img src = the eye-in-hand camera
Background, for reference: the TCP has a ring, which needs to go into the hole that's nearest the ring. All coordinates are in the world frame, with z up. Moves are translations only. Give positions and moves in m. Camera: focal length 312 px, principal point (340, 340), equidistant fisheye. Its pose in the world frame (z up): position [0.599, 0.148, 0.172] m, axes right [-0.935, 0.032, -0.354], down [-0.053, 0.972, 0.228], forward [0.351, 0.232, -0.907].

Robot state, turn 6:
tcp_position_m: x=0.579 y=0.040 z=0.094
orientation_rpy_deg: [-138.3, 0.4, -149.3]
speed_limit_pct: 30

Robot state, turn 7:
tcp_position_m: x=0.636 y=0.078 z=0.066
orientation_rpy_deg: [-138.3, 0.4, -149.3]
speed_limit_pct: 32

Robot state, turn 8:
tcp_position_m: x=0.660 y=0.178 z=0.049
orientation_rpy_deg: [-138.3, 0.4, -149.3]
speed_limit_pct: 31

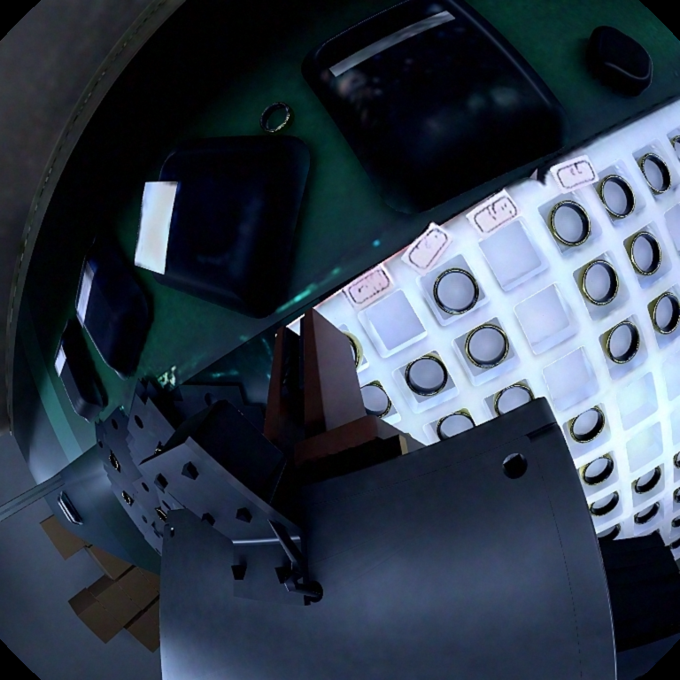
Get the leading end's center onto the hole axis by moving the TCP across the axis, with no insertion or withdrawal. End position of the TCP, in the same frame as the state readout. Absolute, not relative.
x=0.668 y=0.184 z=0.049
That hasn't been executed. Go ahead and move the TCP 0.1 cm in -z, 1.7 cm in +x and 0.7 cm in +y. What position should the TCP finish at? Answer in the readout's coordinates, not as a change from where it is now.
x=0.677 y=0.185 z=0.048
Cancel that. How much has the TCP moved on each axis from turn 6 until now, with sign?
x=0.081 y=0.138 z=-0.045
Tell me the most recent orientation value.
[-138.3, 0.4, -149.3]
